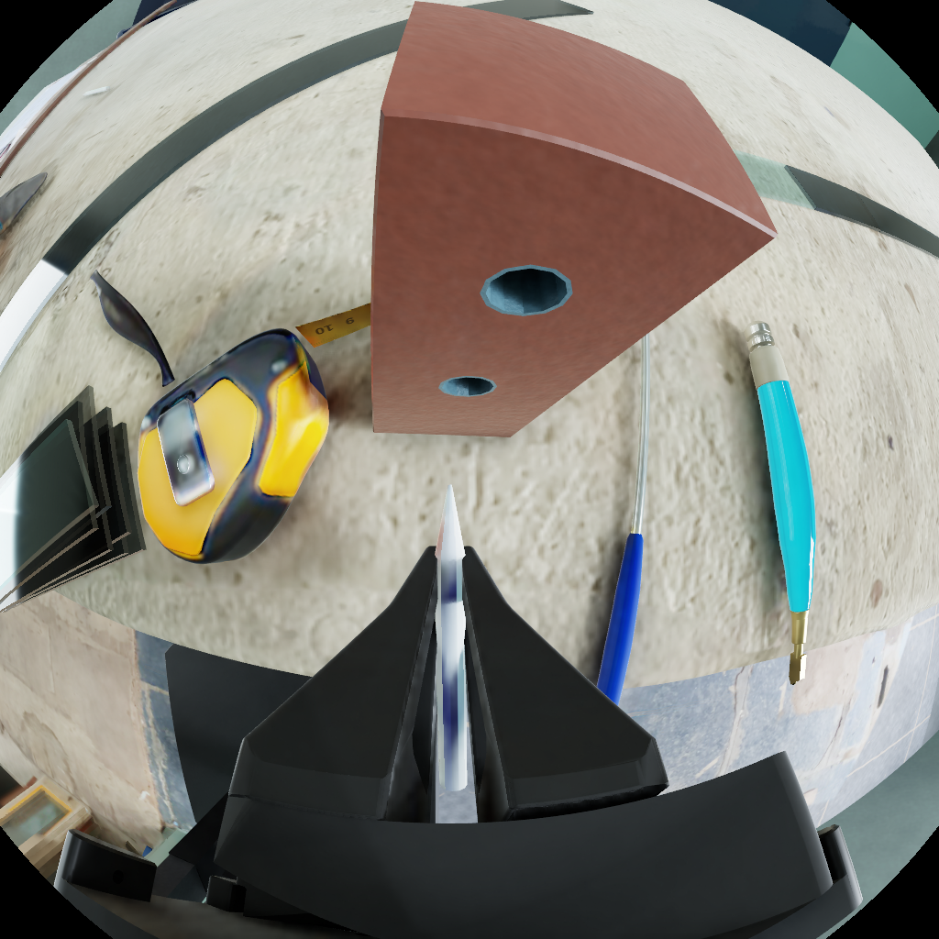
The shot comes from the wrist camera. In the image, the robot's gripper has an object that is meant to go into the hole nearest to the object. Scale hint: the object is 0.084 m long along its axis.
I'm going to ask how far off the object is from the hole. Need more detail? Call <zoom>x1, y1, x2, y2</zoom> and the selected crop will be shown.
<zoom>260, 330, 600, 670</zoom>
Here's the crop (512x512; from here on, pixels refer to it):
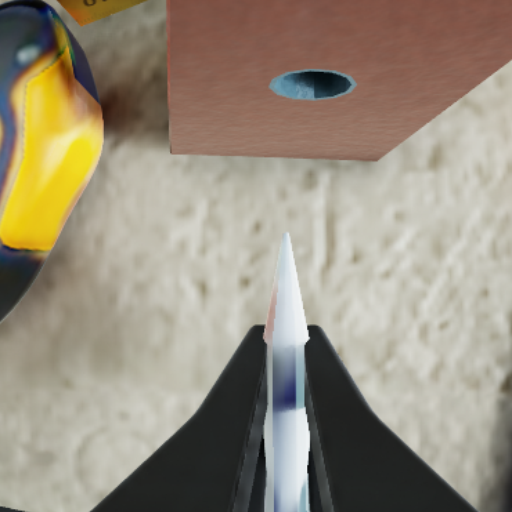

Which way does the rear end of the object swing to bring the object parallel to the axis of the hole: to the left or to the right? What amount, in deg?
0.6 degrees right

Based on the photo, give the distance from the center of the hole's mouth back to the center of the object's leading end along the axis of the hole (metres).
0.0234

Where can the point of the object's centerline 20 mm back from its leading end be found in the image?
[286, 352]

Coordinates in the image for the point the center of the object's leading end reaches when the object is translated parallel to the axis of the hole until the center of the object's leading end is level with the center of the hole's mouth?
[284, 100]

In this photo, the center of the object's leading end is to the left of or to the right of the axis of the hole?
left

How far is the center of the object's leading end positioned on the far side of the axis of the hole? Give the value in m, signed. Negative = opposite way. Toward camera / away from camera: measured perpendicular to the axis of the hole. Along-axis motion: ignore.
0.0072

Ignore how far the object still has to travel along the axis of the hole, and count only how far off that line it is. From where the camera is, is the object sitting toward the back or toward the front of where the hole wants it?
back

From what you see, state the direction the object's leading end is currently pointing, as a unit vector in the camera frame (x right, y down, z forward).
[-0.01, -0.99, 0.16]

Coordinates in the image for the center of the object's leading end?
[285, 232]

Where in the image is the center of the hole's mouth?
[312, 85]

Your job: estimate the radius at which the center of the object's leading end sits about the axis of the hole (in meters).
0.0086
